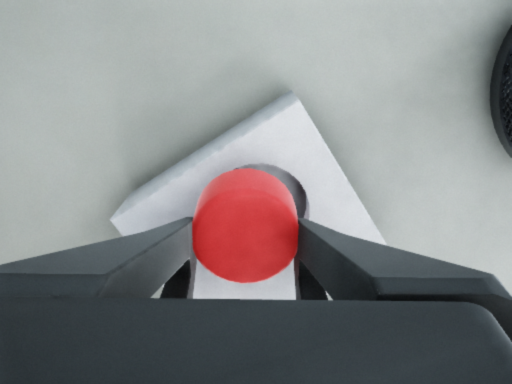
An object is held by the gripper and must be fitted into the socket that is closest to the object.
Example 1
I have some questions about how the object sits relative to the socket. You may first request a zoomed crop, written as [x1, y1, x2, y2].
[100, 80, 340, 320]
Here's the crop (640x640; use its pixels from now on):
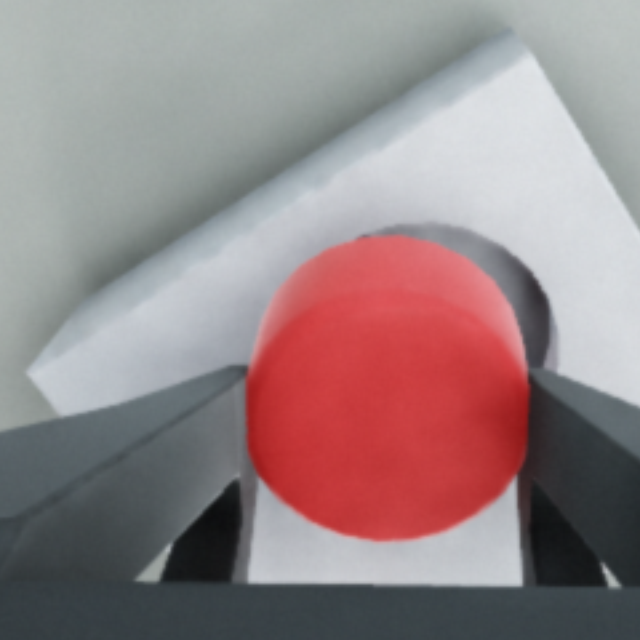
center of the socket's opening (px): (422, 354)
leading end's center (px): (389, 360)
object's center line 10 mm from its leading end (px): (387, 402)
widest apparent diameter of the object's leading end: 267 px
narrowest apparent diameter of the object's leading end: 238 px
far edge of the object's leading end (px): (390, 475)
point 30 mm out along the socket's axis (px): (427, 457)
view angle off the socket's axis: 20.2°
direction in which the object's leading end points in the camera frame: [0.00, -0.40, 0.91]
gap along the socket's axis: 11.2 mm
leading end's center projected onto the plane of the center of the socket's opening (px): (390, 328)
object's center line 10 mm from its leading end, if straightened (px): (388, 393)

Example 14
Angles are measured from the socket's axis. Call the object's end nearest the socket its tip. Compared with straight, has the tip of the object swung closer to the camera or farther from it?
closer

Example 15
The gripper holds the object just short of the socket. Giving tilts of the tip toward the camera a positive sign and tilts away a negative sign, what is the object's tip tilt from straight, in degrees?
+6.2°

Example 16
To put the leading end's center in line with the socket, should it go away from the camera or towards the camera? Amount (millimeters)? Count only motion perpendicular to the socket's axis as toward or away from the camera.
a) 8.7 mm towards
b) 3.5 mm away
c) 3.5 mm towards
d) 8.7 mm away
b

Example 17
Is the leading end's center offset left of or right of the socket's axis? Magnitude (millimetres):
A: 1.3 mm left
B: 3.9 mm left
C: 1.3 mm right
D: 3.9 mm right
B

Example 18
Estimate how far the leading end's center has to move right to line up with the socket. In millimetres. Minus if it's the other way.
+3.9
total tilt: 6.2°
